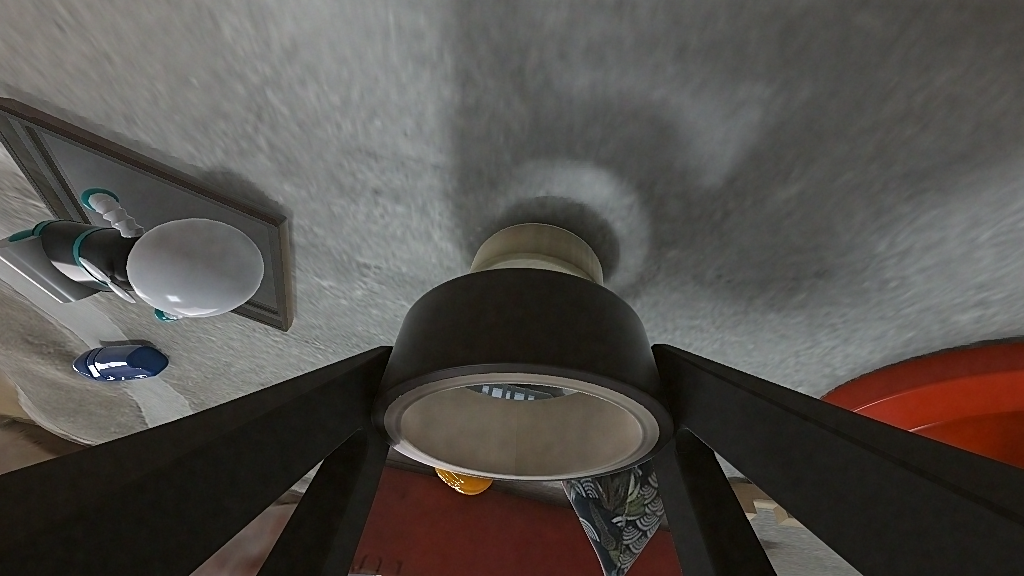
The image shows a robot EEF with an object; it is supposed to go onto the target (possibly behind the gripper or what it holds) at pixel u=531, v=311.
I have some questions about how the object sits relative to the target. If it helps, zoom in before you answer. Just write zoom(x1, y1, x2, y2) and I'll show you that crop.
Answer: zoom(360, 150, 690, 480)
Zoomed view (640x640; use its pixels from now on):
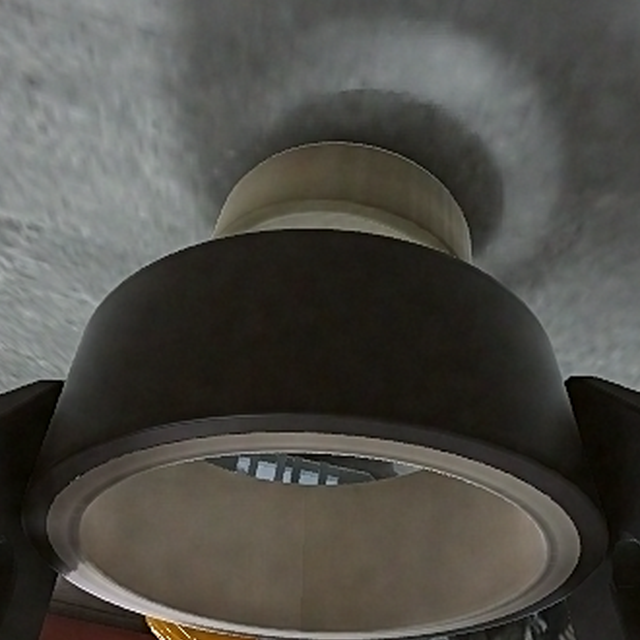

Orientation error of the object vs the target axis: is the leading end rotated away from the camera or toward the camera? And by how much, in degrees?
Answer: Toward, 1.5 deg

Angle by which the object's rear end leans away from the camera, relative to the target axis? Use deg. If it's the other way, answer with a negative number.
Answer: 1.5

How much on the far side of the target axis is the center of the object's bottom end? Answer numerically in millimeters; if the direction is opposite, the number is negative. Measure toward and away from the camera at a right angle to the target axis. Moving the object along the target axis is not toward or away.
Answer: 1.8

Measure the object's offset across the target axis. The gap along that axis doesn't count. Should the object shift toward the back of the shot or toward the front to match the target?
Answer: Toward the front

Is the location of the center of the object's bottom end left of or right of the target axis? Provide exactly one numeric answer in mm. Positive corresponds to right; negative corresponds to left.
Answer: -0.6

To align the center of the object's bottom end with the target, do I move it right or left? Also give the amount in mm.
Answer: Right, 0.6 mm

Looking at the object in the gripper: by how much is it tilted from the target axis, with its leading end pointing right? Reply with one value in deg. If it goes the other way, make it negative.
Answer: -6.0

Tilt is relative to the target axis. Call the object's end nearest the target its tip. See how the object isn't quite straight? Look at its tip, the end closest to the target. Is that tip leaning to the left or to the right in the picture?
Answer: Left
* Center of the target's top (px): (332, 313)
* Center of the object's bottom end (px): (313, 398)
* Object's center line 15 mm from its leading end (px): (309, 542)
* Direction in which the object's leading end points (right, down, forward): [0.05, -0.71, 0.71]
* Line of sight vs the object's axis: 56.9 deg
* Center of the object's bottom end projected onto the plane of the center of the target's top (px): (325, 323)
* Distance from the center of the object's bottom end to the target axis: 1.9 mm
